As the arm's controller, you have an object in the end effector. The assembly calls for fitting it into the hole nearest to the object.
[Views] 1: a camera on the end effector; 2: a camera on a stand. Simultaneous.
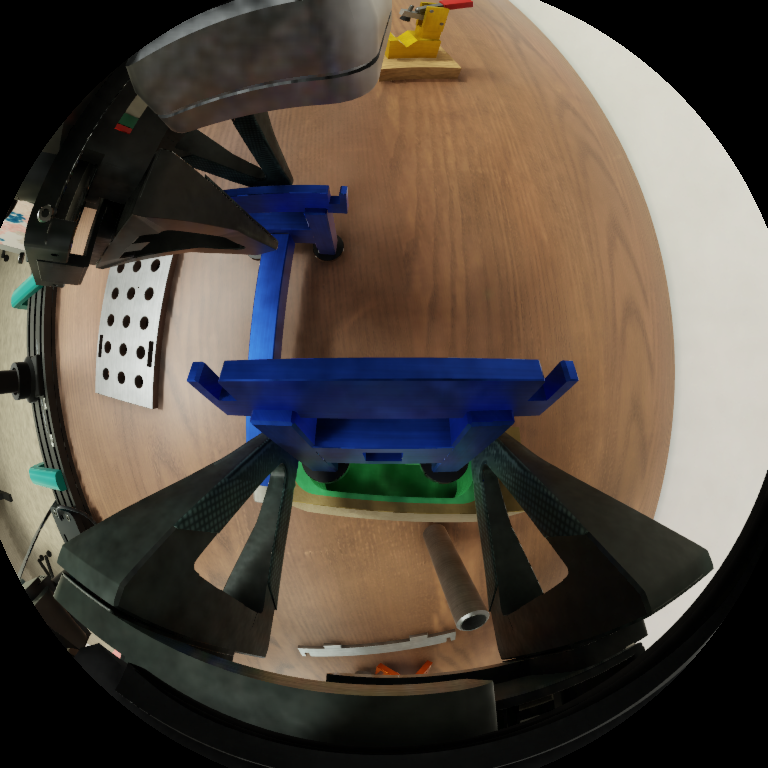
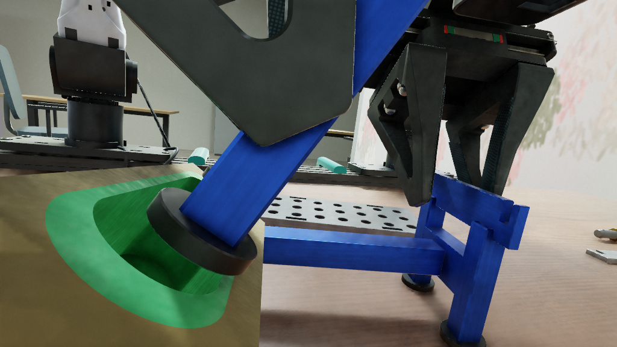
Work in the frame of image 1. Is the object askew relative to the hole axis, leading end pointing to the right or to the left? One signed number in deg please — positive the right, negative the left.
-1

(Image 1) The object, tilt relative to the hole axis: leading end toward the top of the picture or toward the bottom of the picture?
Up

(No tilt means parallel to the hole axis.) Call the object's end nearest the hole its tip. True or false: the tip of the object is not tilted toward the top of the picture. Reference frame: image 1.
False

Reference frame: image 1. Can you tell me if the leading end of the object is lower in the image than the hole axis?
No

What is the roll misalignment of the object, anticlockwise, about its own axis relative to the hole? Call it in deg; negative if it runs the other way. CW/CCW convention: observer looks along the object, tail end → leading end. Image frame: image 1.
4
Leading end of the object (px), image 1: (384, 460)
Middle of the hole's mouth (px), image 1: (390, 468)
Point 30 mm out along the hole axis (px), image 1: (389, 448)
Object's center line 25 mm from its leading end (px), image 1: (383, 446)
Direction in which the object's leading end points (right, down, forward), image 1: [0.02, 0.46, 0.89]
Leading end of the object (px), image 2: (217, 207)
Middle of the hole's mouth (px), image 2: (199, 213)
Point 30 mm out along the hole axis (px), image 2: (272, 132)
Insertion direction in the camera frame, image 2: [-0.66, 0.75, -0.05]
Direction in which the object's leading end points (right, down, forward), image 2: [-0.61, 0.79, -0.03]
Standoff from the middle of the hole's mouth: 3.8 mm
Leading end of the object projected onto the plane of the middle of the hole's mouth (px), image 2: (208, 217)
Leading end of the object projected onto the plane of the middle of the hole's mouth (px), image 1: (385, 463)

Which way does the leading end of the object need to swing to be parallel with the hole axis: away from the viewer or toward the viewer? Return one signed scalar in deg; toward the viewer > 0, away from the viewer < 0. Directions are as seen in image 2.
1
